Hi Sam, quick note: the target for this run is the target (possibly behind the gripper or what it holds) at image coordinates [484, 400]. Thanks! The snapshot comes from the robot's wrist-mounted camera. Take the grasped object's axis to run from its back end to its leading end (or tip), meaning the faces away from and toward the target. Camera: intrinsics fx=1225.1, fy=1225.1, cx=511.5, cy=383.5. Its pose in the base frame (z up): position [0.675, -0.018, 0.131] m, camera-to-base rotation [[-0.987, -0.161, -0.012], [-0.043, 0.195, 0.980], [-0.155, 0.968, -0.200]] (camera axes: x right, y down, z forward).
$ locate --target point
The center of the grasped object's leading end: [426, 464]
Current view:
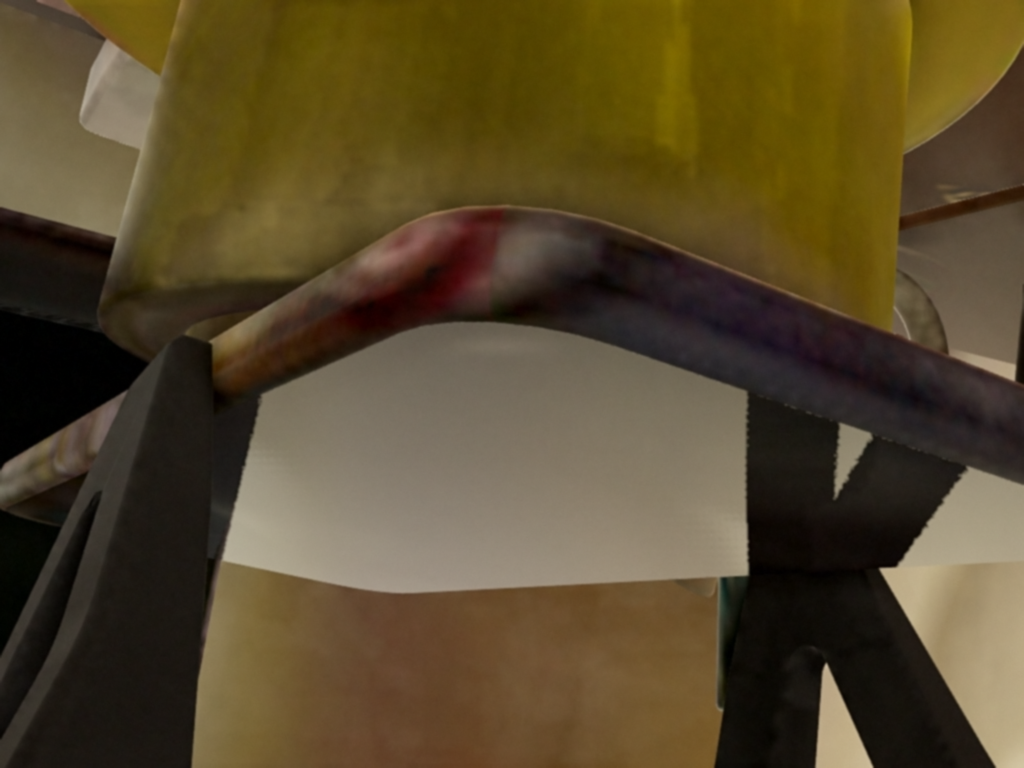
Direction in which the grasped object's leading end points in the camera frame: [0.14, -0.95, 0.29]
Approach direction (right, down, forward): [0.15, -0.97, 0.20]
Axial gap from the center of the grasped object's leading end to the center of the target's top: 8.3 mm
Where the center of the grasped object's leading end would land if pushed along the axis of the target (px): [437, 400]
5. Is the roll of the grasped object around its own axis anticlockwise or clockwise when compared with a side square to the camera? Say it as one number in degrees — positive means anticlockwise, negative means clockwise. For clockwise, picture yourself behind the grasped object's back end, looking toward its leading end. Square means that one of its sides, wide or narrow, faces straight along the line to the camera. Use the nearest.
-27
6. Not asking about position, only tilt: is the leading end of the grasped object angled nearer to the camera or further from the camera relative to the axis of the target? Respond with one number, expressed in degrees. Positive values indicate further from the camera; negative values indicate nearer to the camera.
5
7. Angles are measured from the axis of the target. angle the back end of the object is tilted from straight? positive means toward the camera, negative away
+5°
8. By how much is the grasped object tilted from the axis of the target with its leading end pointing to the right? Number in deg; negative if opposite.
0
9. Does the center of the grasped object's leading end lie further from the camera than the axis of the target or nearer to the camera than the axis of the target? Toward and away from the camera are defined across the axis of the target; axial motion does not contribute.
Further
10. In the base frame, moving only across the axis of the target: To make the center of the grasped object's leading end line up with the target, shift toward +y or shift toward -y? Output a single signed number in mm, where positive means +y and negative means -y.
-5.5
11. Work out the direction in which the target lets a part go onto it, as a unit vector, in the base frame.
[0.00, 0.00, -1.00]
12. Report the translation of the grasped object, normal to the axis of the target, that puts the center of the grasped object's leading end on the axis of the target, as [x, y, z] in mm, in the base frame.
[-6.0, -5.5, 0.0]
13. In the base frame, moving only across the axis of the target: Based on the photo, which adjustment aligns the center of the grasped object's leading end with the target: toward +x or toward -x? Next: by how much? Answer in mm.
6.0 mm -x
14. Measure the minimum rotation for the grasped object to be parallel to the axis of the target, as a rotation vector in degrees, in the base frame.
[-5, 0, 0]
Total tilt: 5°
